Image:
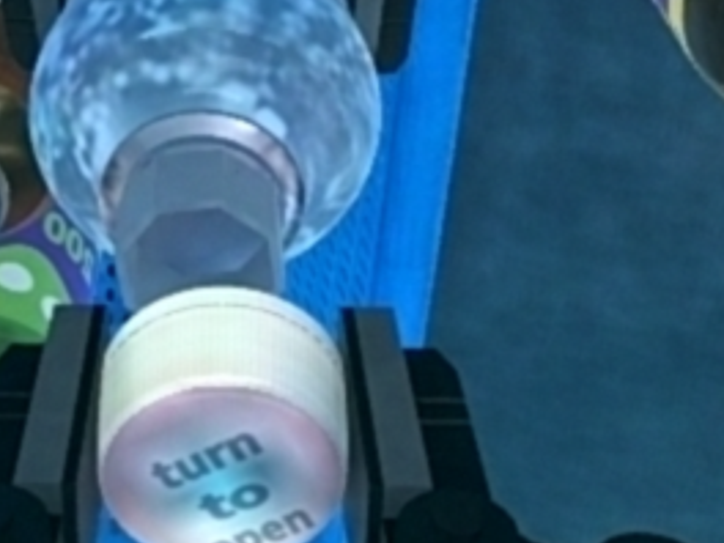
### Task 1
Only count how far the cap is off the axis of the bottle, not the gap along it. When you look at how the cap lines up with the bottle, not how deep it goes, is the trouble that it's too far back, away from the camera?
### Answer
No
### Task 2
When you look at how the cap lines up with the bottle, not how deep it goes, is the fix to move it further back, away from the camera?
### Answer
Yes
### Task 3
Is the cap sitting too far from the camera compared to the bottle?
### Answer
No
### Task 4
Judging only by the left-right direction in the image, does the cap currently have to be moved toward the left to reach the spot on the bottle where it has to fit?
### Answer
Yes
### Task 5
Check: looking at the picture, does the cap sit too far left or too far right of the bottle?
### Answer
Too far right
